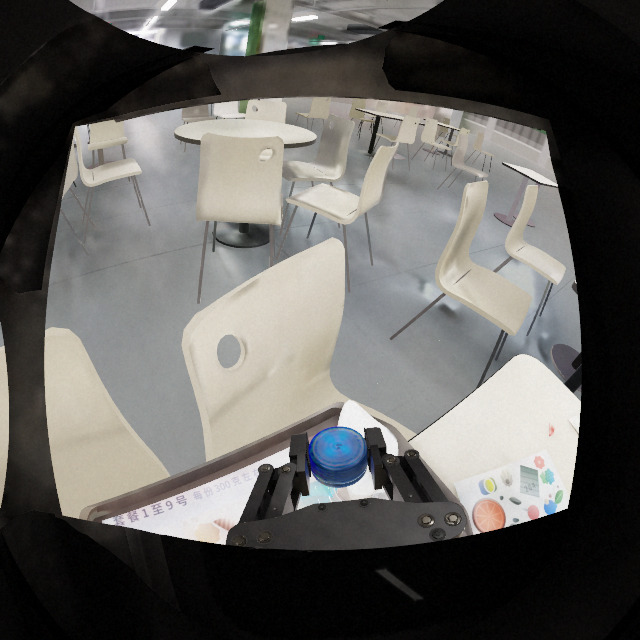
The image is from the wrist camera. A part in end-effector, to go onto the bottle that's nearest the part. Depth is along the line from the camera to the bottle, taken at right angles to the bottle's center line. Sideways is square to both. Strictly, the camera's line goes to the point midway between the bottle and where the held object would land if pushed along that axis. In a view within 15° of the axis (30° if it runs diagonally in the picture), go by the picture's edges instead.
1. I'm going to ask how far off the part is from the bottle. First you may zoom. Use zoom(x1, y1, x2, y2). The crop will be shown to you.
zoom(260, 370, 430, 540)
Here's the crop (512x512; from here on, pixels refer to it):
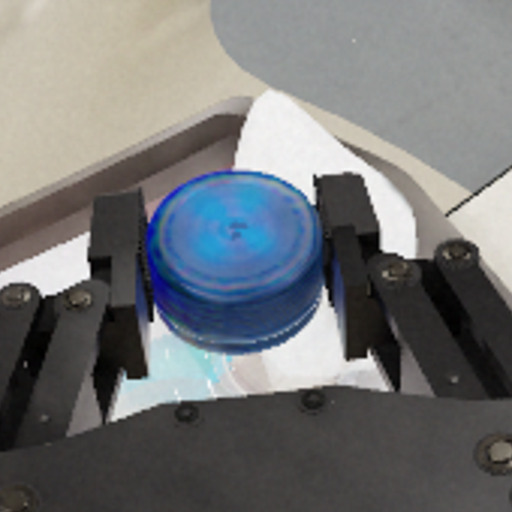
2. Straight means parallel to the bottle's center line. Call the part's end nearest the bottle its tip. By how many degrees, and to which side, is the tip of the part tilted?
20° to the right
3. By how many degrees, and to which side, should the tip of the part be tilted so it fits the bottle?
20° to the left
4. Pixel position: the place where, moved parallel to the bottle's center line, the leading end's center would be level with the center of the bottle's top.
(222, 312)
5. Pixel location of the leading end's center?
(237, 286)
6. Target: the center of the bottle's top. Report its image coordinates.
(306, 324)
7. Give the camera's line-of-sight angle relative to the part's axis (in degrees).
37
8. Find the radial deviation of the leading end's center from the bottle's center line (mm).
16.9
